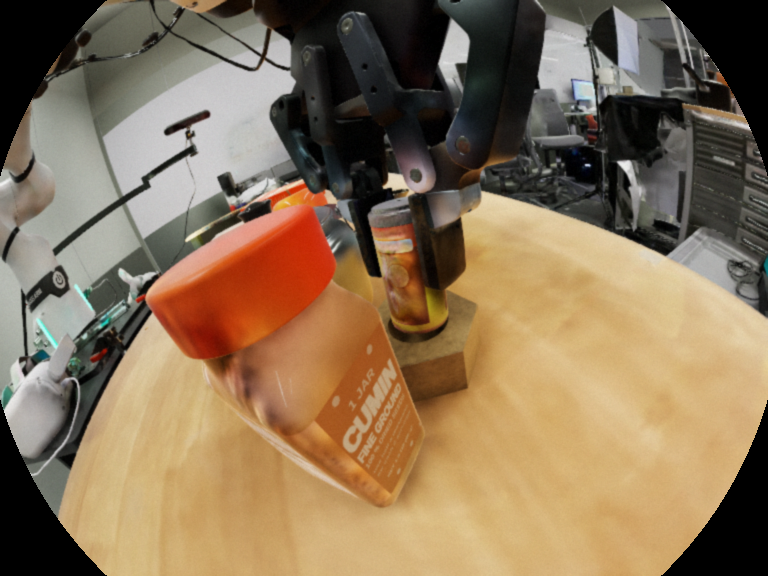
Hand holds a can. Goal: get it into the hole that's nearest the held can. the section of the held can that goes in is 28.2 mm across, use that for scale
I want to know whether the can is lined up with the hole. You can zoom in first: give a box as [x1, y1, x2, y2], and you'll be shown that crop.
[310, 140, 530, 360]
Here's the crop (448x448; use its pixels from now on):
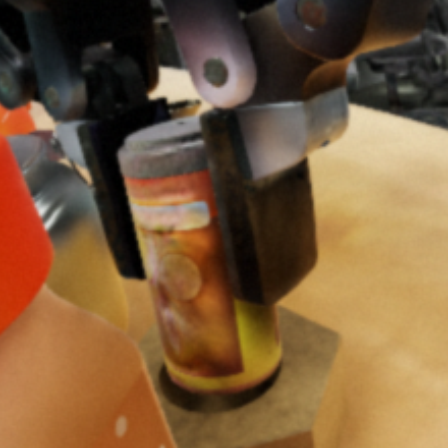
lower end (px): [225, 362]
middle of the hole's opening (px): [219, 367]
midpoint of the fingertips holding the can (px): [215, 272]
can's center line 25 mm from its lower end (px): [205, 267]
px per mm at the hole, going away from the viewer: 2.6
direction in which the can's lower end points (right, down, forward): [0.23, 0.87, 0.43]
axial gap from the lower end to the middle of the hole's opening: 1 mm
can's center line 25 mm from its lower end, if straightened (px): [200, 274]
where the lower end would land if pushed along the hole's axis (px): [226, 366]
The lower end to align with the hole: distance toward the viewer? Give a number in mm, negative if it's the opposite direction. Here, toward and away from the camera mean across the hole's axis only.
0
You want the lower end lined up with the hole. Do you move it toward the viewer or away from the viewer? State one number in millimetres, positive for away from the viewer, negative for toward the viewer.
0
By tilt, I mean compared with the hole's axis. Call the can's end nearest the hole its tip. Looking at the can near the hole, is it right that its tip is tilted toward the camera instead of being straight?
Yes
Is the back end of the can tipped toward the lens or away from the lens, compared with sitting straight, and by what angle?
Away from the lens, 6°
